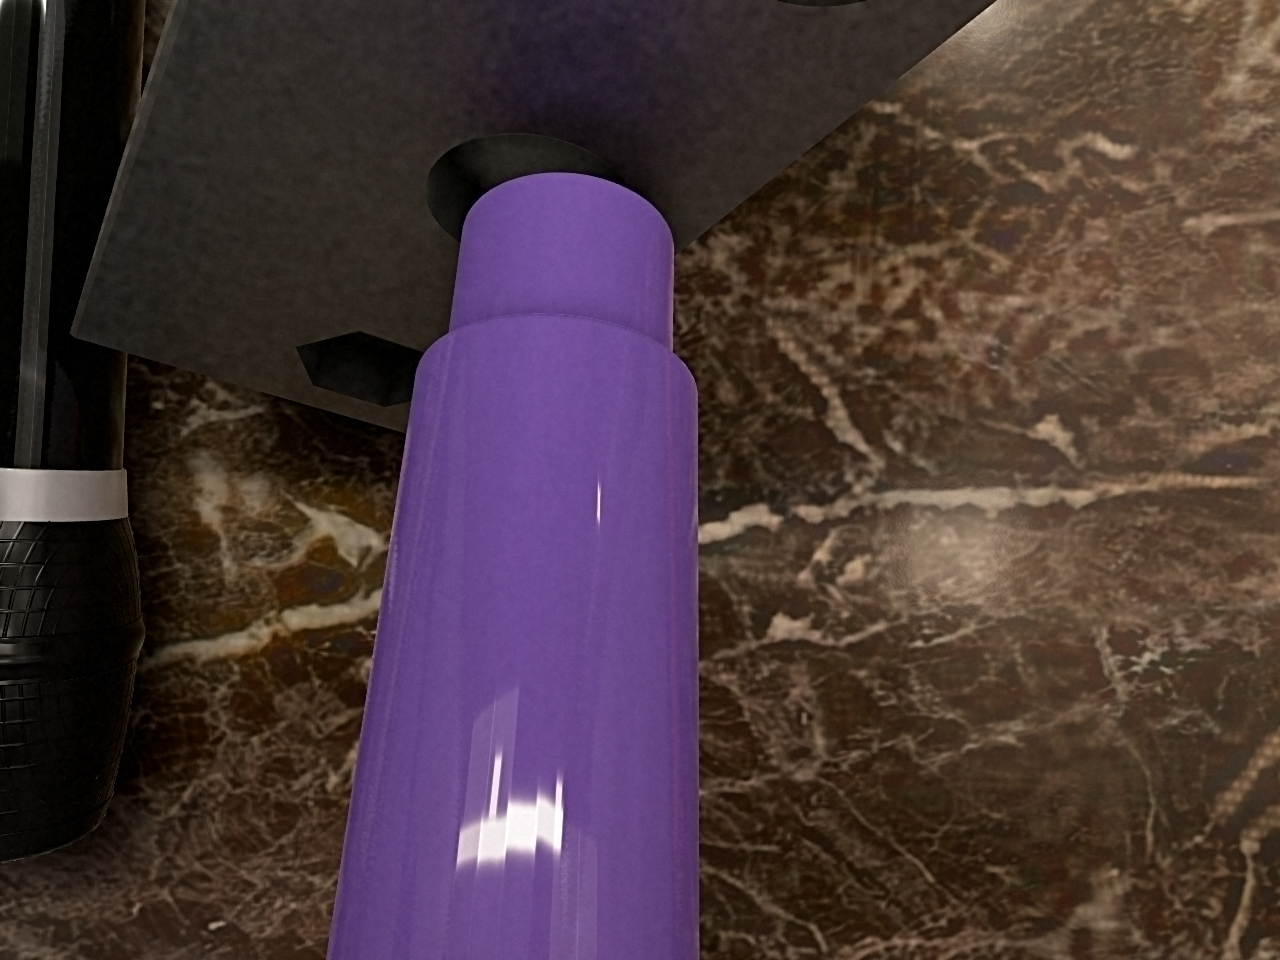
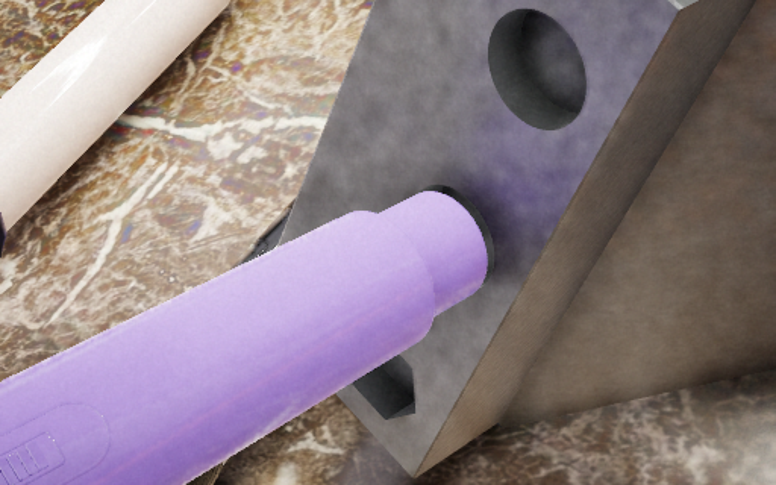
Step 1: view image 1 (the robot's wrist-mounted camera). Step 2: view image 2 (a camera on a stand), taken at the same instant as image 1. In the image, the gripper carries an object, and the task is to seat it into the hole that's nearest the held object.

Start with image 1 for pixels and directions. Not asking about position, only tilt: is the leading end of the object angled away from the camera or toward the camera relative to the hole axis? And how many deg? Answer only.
0 degrees

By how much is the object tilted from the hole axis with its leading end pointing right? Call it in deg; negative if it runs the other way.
0

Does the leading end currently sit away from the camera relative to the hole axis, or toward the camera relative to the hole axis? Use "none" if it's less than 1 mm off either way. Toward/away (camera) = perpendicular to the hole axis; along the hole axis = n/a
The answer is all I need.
Toward

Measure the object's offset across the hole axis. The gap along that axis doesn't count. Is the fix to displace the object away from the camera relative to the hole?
Yes

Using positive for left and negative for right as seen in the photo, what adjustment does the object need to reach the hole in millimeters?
+5.1 mm

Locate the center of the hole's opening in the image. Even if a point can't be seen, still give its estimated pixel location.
(530, 206)

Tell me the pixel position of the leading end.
(569, 238)

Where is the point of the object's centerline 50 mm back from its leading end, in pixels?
(539, 646)

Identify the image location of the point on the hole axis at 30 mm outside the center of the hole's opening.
(510, 420)

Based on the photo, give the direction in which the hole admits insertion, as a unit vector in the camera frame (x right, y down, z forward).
[0.03, -0.92, 0.39]

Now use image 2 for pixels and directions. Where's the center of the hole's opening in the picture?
(450, 238)

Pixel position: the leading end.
(447, 242)

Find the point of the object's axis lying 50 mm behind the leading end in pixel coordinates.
(281, 332)

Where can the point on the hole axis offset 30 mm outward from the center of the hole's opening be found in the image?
(357, 289)

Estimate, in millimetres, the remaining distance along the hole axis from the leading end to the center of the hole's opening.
6.8 mm

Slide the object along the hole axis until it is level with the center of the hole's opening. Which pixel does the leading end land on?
(467, 231)

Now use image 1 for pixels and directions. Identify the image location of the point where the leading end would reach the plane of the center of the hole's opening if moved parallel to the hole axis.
(572, 192)
